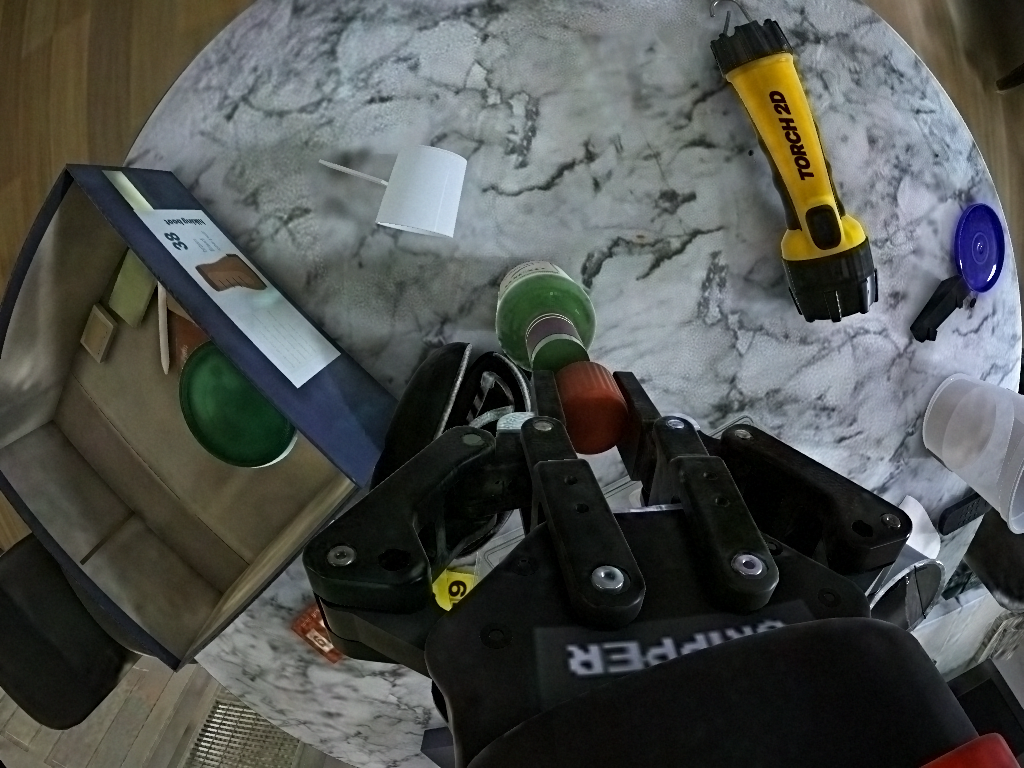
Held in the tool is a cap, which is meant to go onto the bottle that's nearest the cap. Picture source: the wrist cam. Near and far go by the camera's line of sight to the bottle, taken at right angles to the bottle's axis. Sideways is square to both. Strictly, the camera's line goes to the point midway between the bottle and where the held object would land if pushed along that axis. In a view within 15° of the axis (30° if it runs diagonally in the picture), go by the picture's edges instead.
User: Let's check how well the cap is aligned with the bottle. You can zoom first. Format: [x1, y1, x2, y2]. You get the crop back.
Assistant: [500, 320, 680, 500]
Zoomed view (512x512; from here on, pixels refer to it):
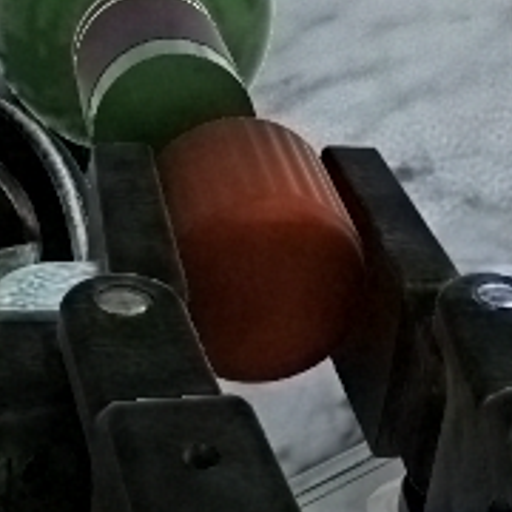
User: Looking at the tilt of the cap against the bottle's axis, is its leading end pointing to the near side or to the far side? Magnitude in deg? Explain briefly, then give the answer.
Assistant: If it were straight, the cap would be seen about 21° from end-on
It's seen about 28° from end-on
Its back end leans 28 - 21 = 7° to the far side, so its leading end points to the near side
Final answer: Near side, 7°
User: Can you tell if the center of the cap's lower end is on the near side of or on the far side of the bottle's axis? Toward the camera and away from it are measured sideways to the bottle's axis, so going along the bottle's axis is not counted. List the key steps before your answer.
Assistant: Leading end at (233, 206), bottle at (175, 134)
Gap along the axis ≈ 5.7 mm
Pushed straight on, it lands at (227, 191)
Its miss has a component of 72.1 px to the far side
Scale that way ≈ 7.63 px/mm
Offset = 72.1 / 7.63 = 9.4 mm
Final answer: Far side
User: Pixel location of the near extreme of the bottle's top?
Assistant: (145, 58)
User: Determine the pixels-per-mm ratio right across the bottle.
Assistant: 8.1
